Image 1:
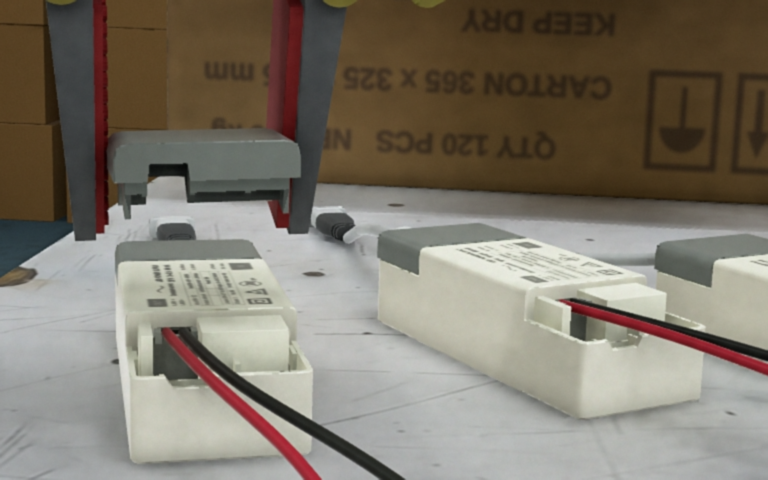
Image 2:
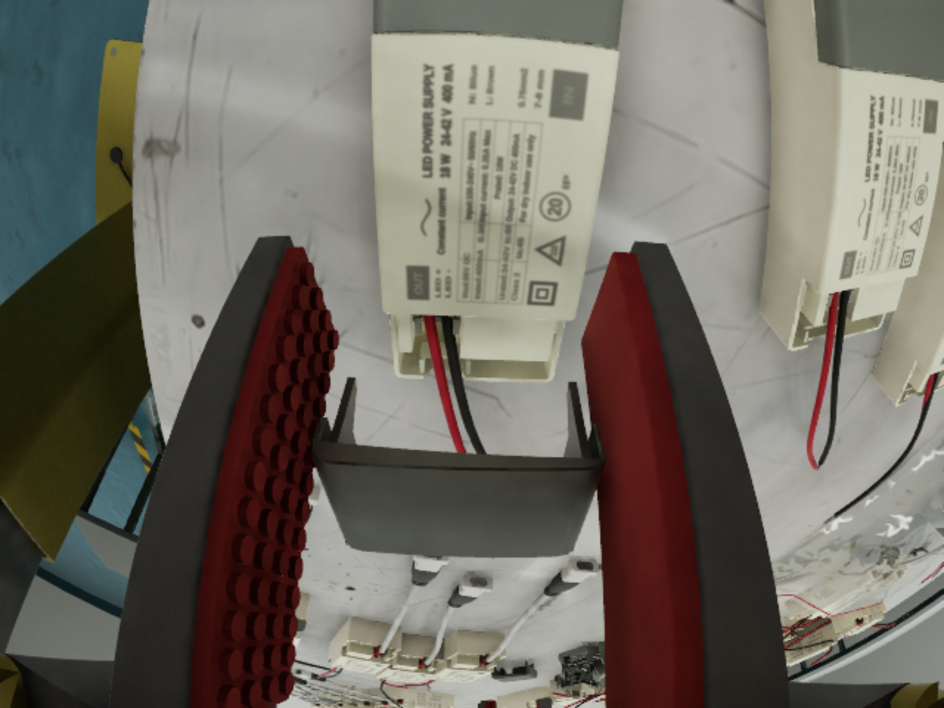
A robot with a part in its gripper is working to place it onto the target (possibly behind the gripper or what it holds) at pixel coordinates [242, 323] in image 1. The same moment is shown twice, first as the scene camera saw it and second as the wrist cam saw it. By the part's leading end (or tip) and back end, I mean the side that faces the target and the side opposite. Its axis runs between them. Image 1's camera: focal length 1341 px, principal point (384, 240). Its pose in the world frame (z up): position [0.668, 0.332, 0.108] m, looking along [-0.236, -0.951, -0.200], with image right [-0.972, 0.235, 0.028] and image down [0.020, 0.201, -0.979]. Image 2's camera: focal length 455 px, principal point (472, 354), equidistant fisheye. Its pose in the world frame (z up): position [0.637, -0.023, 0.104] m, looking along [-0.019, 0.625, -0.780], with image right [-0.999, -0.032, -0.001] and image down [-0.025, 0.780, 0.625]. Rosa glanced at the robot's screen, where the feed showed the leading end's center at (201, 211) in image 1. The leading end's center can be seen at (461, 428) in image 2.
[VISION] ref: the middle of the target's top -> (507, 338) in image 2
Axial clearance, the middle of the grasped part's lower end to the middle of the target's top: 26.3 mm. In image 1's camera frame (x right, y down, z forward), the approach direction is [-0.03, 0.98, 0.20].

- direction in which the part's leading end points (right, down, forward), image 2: [0.02, -0.61, 0.79]
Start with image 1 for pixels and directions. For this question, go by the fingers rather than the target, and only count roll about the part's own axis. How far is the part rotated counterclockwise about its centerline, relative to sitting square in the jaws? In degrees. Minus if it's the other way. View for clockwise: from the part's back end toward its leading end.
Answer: 0
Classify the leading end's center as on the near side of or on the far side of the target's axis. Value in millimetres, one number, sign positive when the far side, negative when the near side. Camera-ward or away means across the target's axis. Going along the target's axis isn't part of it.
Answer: -0.8
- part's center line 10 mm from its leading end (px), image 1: (200, 166)
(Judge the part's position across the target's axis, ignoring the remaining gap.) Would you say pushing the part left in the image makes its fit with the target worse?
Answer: Yes
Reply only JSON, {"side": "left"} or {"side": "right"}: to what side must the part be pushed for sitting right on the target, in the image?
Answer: {"side": "right"}
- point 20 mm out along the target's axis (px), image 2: (514, 404)
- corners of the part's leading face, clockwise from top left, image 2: (347, 376), (576, 381), (557, 469), (367, 464)
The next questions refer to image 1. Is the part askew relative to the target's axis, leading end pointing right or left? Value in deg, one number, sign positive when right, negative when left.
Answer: 1
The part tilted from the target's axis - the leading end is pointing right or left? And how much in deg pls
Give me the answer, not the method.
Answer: right, 1°
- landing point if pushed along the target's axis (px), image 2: (463, 335)
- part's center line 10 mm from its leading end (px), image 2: (459, 476)
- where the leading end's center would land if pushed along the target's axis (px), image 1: (201, 324)
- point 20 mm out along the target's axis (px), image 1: (243, 238)
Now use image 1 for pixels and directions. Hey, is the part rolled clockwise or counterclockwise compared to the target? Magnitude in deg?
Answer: counterclockwise, 1°
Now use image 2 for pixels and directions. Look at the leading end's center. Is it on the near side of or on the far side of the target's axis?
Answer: near side
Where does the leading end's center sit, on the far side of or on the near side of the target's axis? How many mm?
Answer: near side, 1.1 mm
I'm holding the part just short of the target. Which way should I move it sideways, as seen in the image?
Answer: Right.
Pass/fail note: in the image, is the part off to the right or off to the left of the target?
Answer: Off to the left
